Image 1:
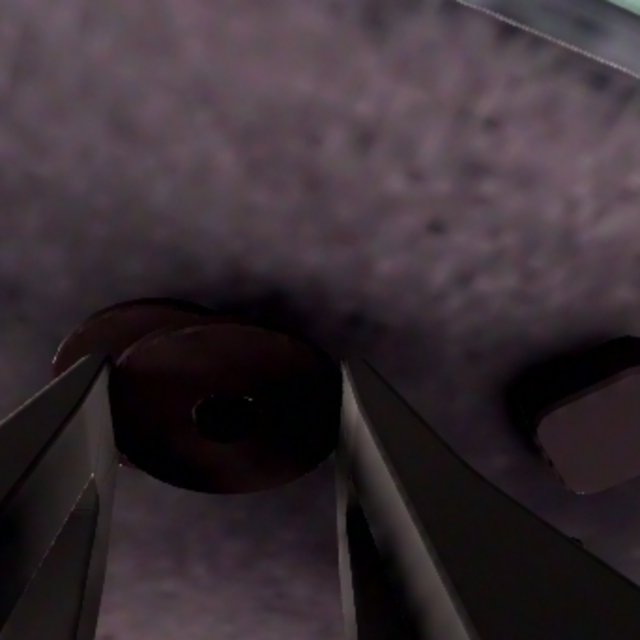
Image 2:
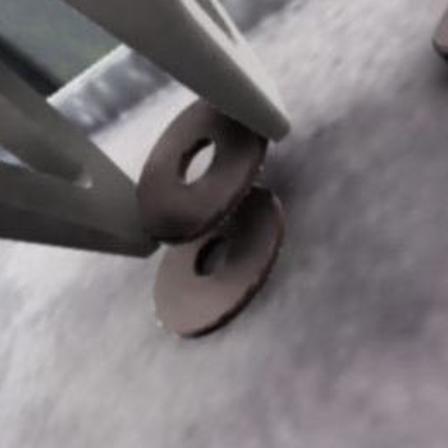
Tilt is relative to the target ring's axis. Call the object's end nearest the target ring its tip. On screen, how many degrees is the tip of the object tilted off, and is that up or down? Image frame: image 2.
2.8°, up
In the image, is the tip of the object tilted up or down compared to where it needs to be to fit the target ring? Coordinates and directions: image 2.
up
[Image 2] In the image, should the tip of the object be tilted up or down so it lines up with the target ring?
down
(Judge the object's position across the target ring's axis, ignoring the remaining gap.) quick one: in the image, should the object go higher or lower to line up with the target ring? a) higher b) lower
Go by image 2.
b
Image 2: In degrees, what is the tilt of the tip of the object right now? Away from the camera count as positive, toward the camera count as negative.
+4.7°
